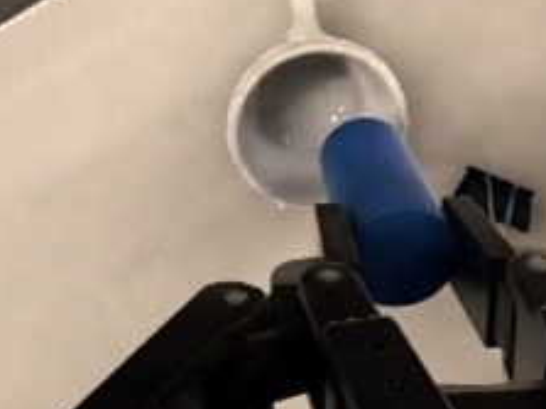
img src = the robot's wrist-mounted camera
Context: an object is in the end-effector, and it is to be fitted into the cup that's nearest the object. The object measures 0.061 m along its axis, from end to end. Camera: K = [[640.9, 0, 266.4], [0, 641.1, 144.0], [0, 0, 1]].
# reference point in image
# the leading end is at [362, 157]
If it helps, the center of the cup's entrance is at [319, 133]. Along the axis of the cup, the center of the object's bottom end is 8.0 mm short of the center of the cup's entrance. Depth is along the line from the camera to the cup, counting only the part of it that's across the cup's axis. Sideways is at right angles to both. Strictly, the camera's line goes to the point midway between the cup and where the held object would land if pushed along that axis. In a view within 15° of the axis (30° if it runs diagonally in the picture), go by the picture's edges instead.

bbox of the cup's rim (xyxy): [238, 53, 400, 207]
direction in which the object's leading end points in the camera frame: [-0.02, -0.40, 0.92]
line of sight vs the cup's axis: 21.1°
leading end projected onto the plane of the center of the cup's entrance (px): [358, 149]
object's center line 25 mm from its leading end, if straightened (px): [379, 188]

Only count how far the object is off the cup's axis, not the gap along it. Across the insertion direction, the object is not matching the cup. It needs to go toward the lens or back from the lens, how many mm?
Toward the lens, 11.2 mm.

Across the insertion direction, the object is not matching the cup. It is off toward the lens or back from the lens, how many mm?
Back from the lens, 11.2 mm.

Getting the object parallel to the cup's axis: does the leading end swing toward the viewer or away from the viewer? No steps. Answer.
away

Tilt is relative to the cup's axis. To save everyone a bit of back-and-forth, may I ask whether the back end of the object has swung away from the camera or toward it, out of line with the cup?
Away

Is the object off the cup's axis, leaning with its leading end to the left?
no

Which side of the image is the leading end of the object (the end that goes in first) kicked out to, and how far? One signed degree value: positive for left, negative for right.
-3.7°

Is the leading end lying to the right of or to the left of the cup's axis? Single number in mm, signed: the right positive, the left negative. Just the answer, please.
9.5

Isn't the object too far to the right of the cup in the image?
Yes
